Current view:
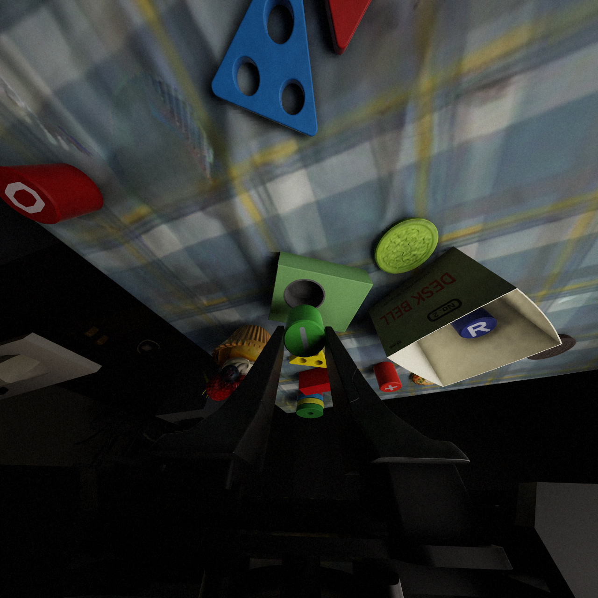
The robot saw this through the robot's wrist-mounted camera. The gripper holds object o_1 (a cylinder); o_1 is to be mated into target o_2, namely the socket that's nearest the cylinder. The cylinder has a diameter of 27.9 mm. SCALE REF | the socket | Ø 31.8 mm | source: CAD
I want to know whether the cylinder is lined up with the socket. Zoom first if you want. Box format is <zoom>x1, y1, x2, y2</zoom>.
<zoom>240, 240, 390, 390</zoom>
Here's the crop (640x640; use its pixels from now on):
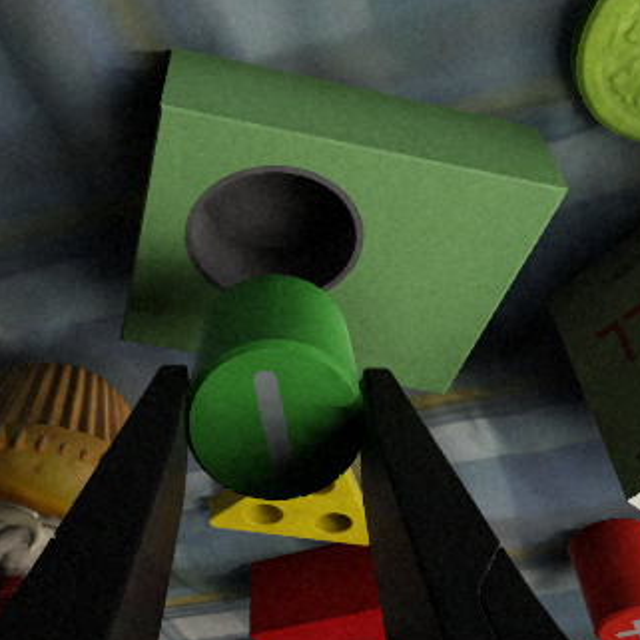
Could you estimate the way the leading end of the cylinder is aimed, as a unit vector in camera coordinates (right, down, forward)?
[0.02, -0.31, 0.95]
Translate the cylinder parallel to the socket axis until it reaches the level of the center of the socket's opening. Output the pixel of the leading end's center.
[273, 285]
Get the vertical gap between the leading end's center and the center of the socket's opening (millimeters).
15.9 mm
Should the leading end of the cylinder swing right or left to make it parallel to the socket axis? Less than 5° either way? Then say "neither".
neither
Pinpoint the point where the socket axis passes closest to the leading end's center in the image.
[274, 296]
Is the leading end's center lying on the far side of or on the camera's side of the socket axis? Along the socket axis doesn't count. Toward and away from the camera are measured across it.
Far side
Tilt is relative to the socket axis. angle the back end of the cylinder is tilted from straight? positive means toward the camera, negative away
+22°
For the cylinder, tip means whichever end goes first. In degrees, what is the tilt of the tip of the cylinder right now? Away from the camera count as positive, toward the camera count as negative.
+22°
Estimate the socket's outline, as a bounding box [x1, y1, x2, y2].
[192, 172, 356, 299]
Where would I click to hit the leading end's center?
[273, 342]
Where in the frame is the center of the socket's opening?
[273, 240]
